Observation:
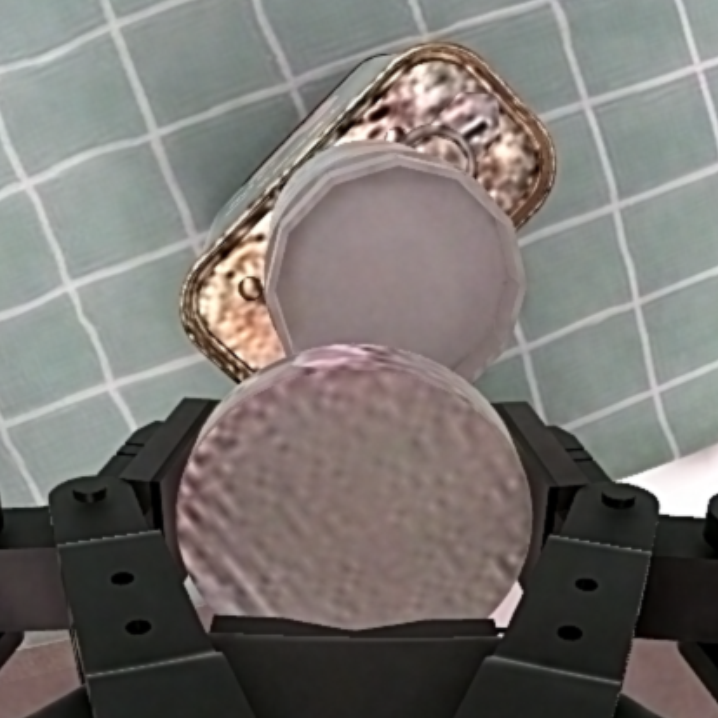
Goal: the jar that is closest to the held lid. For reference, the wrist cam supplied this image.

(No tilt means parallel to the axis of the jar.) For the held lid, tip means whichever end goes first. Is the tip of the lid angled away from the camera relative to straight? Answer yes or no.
yes

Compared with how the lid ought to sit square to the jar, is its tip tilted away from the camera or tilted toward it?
Away from the camera

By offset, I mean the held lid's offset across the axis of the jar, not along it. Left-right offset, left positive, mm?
19.5 mm

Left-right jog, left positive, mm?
-19.5 mm

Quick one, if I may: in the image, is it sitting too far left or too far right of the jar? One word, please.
left

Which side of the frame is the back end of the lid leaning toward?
Left

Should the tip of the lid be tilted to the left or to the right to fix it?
The tip should be tilted to the left.

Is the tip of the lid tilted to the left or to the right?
The tip is tilted to the right.

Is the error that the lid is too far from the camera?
Yes
